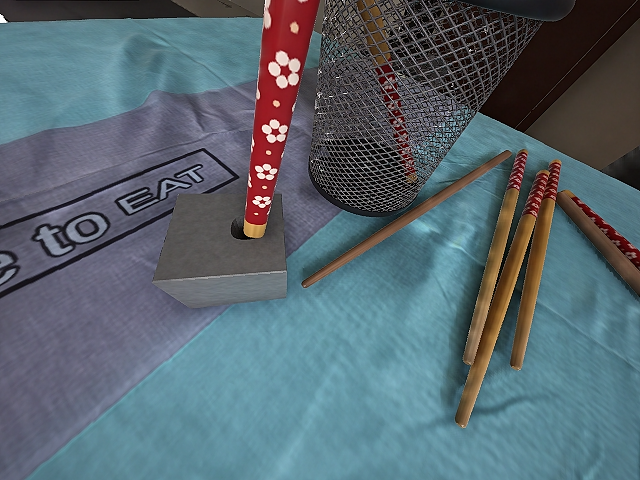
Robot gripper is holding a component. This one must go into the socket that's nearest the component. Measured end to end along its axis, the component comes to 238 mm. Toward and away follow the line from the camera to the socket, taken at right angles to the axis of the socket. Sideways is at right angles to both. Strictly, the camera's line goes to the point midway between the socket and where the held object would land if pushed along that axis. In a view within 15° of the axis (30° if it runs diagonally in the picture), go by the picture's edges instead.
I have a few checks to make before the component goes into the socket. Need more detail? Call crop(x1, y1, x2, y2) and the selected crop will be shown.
crop(200, 170, 310, 280)
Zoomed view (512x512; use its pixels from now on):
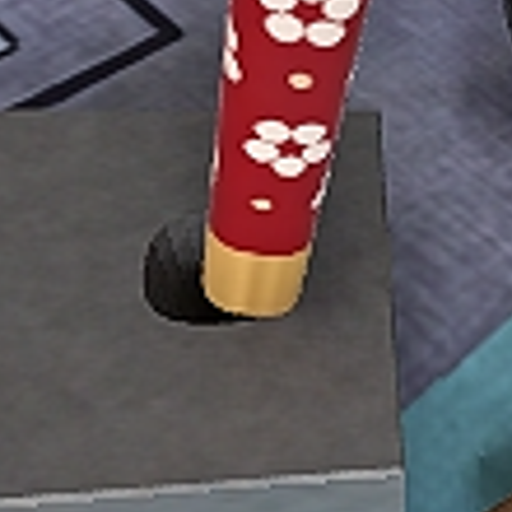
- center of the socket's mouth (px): (217, 266)
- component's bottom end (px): (251, 283)
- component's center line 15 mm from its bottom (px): (272, 161)
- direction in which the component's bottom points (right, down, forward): [-0.35, 0.53, 0.77]
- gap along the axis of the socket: 1.4 mm
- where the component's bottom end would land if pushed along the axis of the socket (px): (253, 293)

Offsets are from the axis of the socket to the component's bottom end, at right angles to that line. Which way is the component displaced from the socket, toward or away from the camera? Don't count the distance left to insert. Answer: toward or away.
toward

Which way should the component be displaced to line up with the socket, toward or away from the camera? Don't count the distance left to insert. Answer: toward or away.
away

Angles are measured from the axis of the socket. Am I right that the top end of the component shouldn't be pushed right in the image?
Yes

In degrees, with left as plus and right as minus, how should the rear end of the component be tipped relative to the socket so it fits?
+12°
